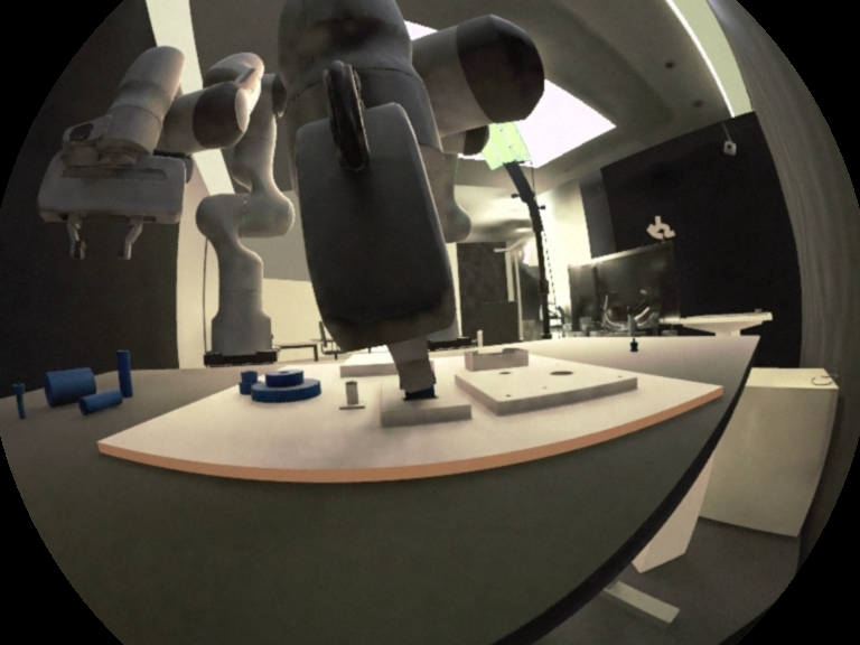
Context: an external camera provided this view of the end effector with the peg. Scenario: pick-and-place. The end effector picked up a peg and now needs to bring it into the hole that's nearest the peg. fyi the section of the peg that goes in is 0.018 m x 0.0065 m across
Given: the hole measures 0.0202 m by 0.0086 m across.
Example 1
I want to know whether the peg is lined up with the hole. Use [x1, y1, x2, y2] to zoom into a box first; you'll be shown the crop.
[340, 330, 460, 450]
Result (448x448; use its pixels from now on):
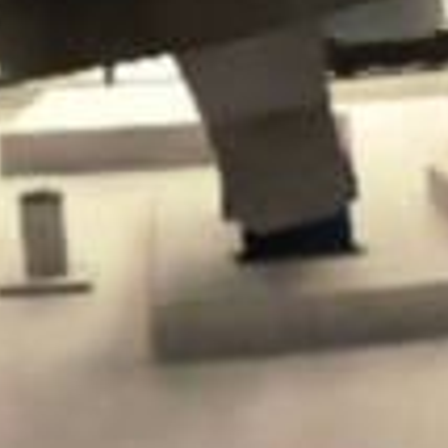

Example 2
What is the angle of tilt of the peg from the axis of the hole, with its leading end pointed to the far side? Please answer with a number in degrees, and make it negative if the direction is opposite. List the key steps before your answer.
If it were straight, the peg would be seen about 77° from end-on
It's seen about 66° from end-on
Its rear end leans 77 - 66 = 11° to the near side, so its leading end points to the far side
Answer: 11
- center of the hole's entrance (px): (298, 253)
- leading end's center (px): (298, 246)
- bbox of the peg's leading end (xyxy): [243, 232, 354, 260]
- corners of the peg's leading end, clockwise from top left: (243, 244), (349, 232), (354, 247), (245, 260)
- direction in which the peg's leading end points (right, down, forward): [0.08, 0.98, 0.18]
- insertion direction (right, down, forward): [0.05, 1.00, -0.01]
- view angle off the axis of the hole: 77 degrees
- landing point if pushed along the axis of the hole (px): (298, 253)
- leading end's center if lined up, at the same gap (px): (297, 246)
